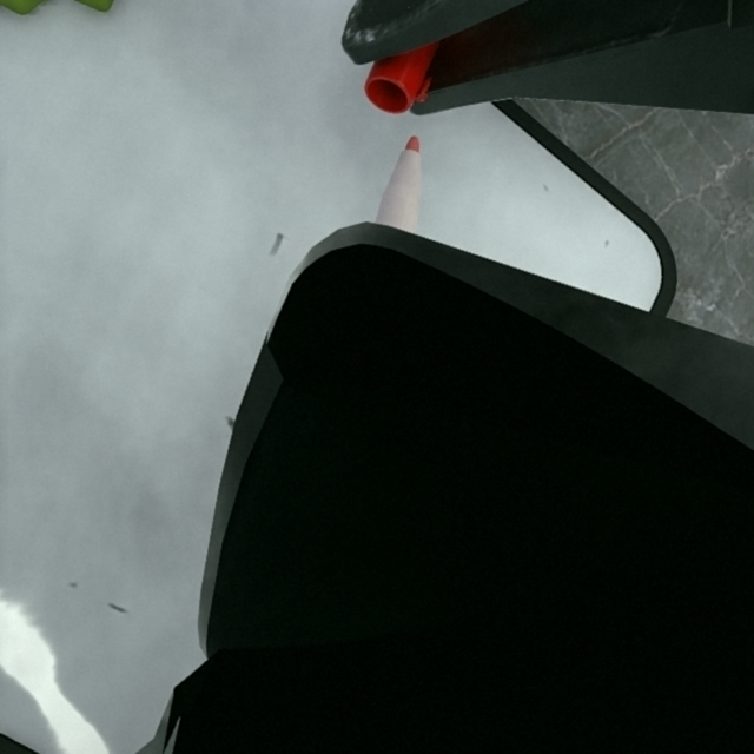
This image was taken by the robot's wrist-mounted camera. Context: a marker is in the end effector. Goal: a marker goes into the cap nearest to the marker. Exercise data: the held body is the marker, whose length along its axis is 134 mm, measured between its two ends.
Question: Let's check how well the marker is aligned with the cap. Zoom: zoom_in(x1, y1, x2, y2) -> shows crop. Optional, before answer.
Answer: zoom_in(330, 60, 550, 280)
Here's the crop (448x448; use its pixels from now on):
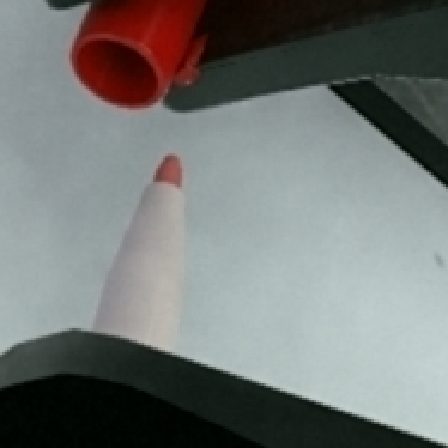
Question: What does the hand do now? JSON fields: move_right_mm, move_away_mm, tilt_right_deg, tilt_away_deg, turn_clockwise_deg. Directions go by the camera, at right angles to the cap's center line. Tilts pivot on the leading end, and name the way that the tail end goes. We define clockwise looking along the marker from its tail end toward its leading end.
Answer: {"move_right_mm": -8.5, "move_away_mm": -0.8, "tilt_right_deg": -9, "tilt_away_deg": -3, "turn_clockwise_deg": 0}
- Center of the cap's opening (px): [117, 72]
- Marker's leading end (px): [173, 156]
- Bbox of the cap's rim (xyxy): [76, 39, 158, 104]
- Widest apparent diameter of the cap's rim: 89 px
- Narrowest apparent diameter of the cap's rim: 56 px
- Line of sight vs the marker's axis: 58°
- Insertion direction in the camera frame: [0.35, -0.90, 0.27]
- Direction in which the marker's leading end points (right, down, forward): [0.21, -0.96, 0.21]
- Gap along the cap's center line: 0.54 cm
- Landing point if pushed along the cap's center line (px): [191, 114]
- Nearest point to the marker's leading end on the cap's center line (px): [98, 114]
